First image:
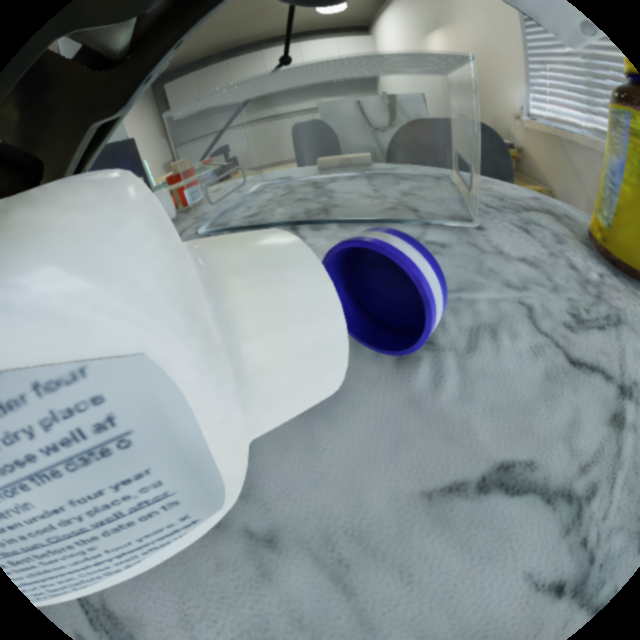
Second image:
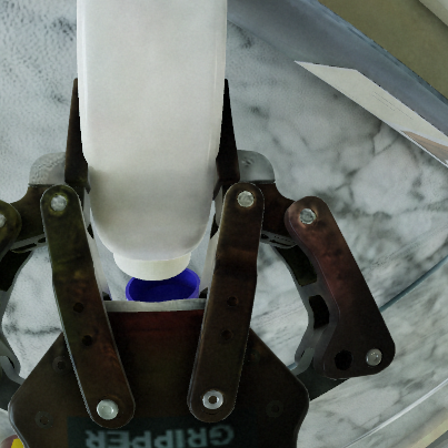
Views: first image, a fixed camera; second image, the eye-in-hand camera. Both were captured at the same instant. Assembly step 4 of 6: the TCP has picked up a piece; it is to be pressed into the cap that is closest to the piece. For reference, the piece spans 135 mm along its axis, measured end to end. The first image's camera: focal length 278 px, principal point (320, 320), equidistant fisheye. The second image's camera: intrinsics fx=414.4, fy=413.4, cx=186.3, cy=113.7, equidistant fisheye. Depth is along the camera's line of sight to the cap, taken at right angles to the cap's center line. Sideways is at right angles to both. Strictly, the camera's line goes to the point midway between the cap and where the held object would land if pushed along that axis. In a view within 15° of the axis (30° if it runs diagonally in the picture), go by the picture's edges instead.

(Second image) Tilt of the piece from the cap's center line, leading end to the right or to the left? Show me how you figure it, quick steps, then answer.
Leading end at (152, 253)
50 mm back along its center line: (151, 158)
If it were straight, that would be at (131, 149)
The difference has a component of 17.2 px to the right
At about 2.52 px/mm, that's 17.2 / 2.52 = 6.8 mm
Its tail end leans asin(6.8 / 50) = 8° that way, so its leading end points to the left
Answer: Left
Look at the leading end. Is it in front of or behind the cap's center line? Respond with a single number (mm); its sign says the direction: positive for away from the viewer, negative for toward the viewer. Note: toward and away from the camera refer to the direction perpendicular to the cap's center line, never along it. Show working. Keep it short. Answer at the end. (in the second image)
The second image: leading end at (152, 253), cap at (162, 286)
The first image: leading end at (286, 316), cap at (371, 302)
Let g be the gap along the axis, d the offset away from the second image's camera, and s the offset to the right in the second image
s ≈ -1.7 mm
In the second image it looks 15.7 mm out along the axis: 0.81 g + 0.58 d = 15.7
In the first image it looks -9.4 mm across the axis (down is positive): 0.66 d - 0.75 s = -9.4
Solving: g = 31.0 mm, d = -16.2 mm
Answer: -16.2
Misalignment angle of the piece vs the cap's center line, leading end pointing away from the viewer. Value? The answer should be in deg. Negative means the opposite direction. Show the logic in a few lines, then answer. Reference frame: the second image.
If it were straight, the piece would be seen about 59° from end-on
It's seen about 47° from end-on
Its tail end leans 59 - 47 = 12° toward the viewer, so its leading end points away from the viewer
Answer: 12
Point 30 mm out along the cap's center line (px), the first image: (302, 366)
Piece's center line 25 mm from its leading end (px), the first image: (164, 362)
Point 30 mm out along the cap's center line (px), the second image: (152, 237)
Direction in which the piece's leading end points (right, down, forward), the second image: [-0.04, 0.91, 0.41]
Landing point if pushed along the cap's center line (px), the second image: (163, 305)
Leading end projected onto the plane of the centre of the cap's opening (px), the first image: (370, 253)
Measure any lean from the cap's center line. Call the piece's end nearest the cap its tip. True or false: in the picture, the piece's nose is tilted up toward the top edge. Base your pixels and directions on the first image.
False
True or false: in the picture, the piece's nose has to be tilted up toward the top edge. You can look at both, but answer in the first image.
True
